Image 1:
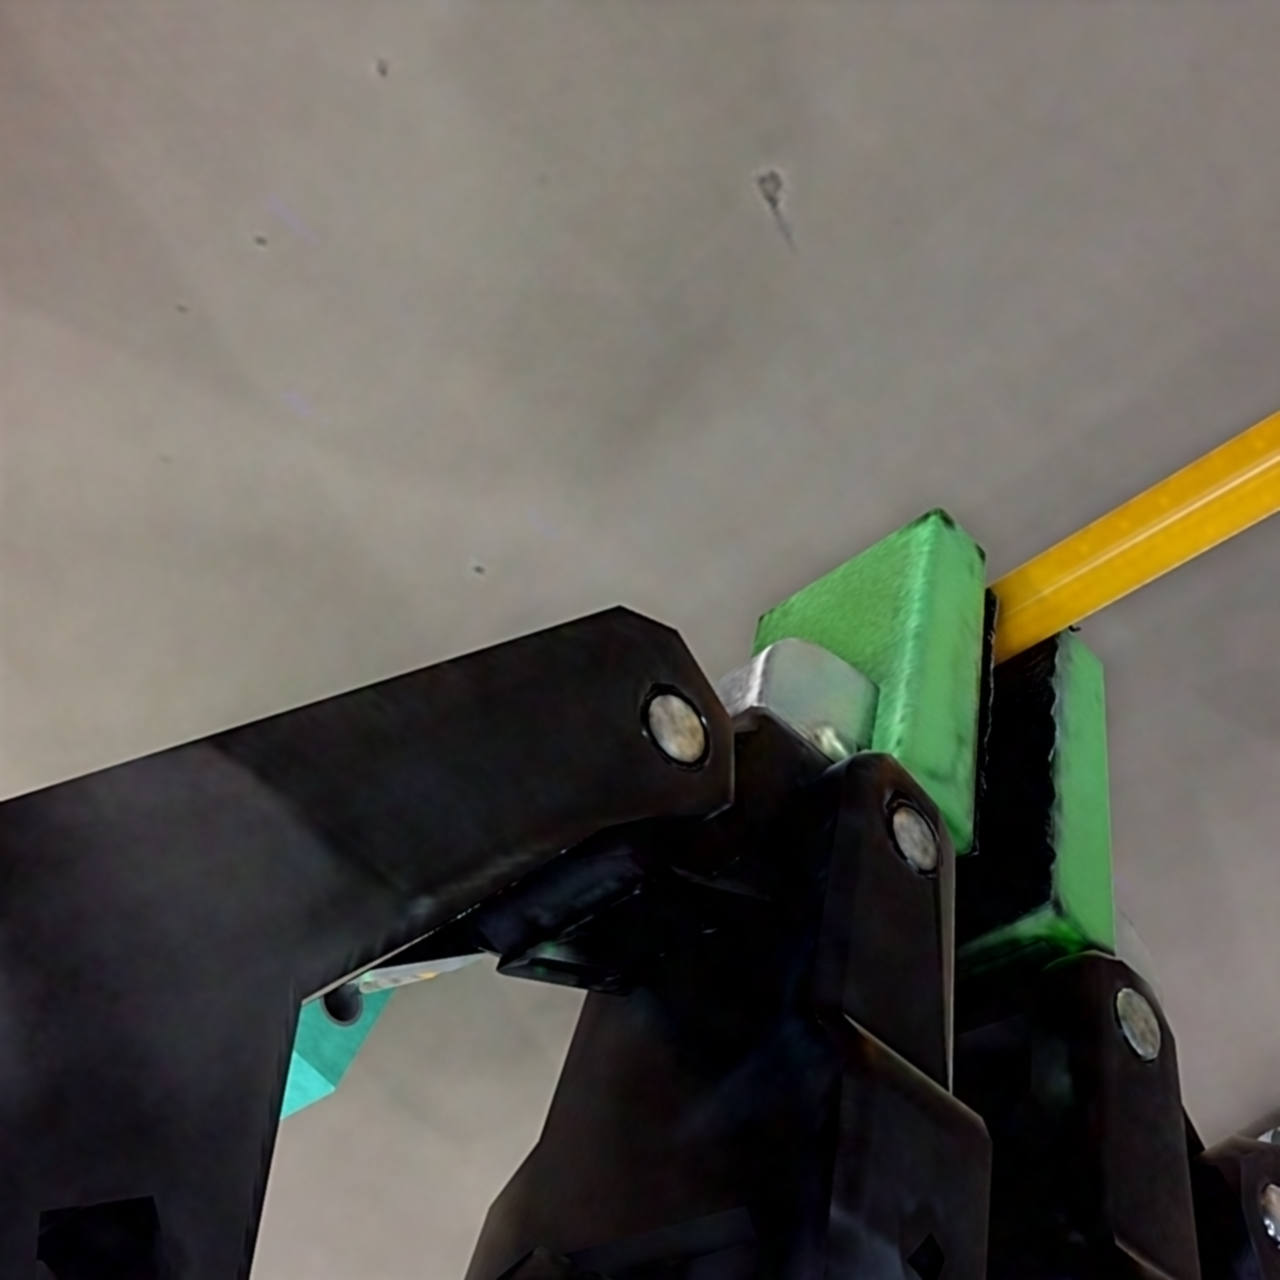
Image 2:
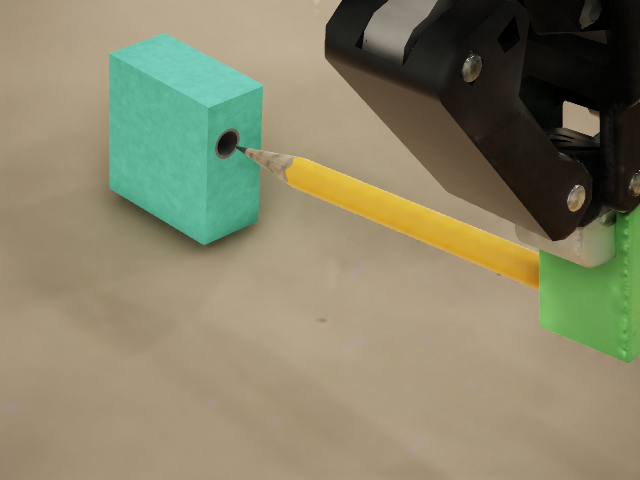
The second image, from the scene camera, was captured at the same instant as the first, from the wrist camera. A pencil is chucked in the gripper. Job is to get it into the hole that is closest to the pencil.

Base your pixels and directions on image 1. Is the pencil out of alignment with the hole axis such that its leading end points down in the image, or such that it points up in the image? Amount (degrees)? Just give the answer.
0°
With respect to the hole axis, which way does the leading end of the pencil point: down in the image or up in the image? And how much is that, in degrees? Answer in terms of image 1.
0°
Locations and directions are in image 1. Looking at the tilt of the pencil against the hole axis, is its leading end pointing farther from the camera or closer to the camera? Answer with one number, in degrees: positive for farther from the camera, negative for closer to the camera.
5
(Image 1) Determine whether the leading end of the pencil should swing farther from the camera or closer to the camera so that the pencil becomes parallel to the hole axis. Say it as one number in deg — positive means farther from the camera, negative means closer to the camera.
-5
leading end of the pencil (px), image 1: [351, 995]
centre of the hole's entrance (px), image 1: [341, 1001]
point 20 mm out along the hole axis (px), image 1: [421, 953]
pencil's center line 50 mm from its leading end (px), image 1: [553, 878]
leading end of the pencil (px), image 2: [236, 147]
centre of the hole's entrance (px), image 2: [227, 143]
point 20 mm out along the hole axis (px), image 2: [285, 176]
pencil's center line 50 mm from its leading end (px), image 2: [394, 212]
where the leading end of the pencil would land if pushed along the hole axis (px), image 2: [228, 142]
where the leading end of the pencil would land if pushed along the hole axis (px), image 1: [339, 1001]
